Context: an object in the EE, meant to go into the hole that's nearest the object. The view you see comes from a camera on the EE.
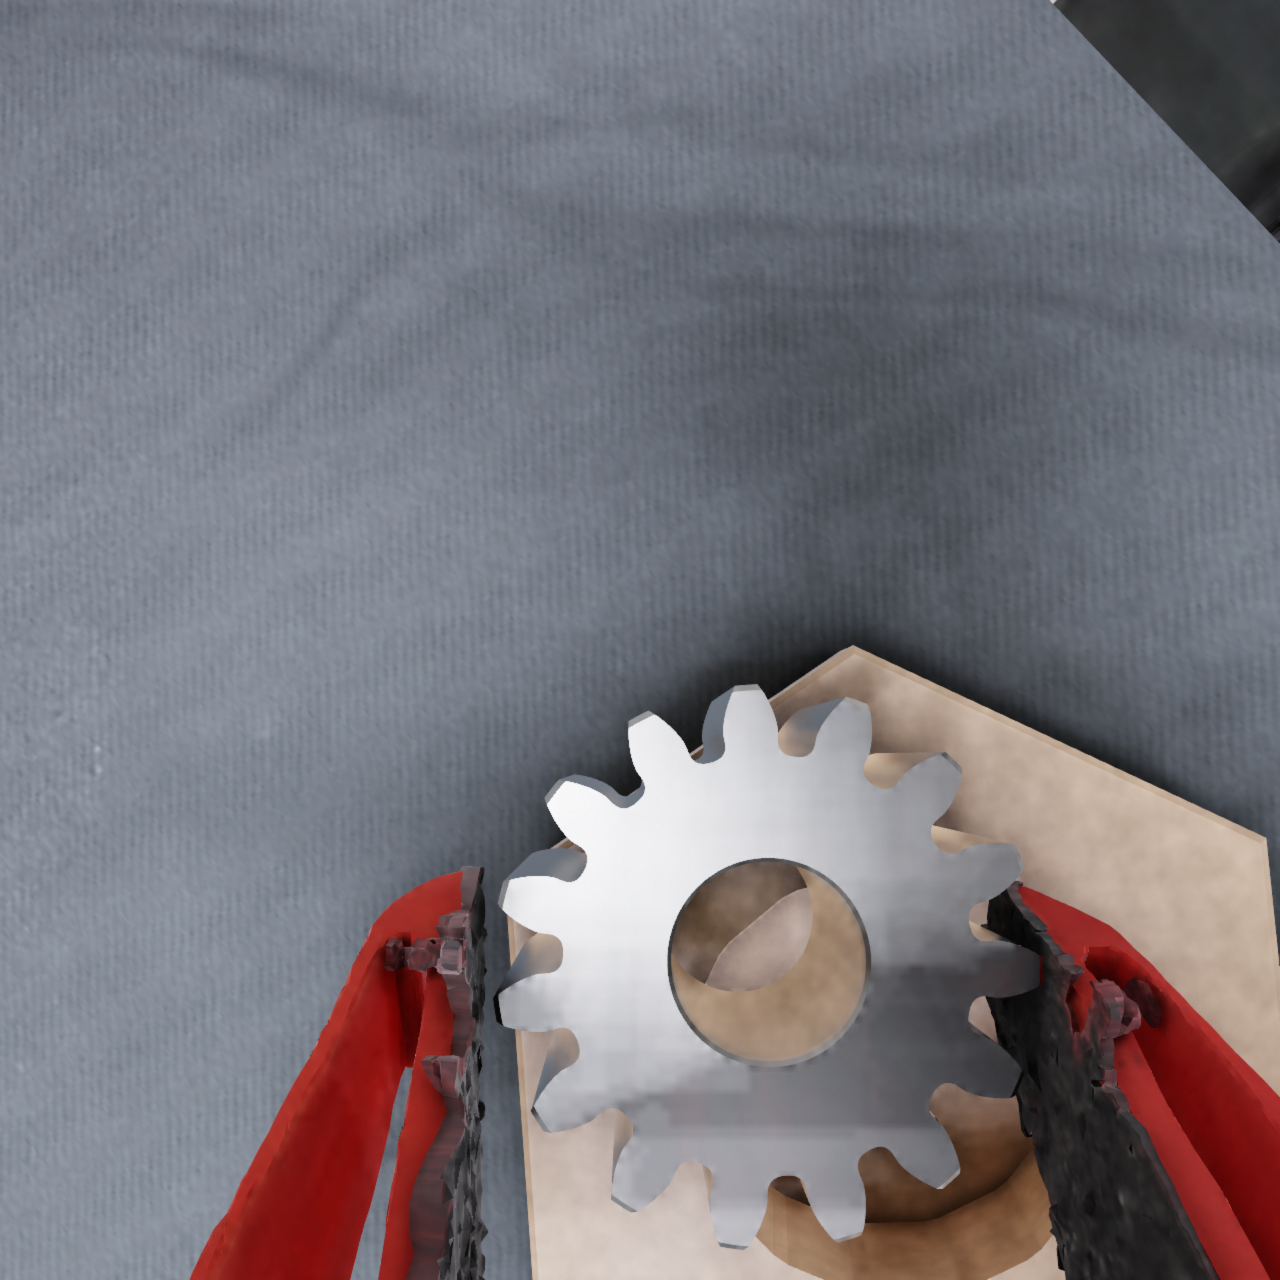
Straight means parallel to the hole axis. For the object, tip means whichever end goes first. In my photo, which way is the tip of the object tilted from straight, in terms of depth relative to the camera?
Away from the camera
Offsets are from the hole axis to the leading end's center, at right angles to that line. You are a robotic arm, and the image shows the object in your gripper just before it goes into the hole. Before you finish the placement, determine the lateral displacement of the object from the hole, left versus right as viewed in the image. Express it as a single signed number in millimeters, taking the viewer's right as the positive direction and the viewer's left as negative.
-12.4 mm
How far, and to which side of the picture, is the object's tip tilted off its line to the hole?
7° to the left
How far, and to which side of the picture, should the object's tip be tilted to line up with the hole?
7° to the right
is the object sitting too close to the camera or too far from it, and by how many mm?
too close to the camera, 20.3 mm
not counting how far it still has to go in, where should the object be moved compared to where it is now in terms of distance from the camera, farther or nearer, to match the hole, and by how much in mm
farther, 20.3 mm
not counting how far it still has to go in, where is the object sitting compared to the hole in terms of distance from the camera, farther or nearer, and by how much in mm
nearer, 20.3 mm
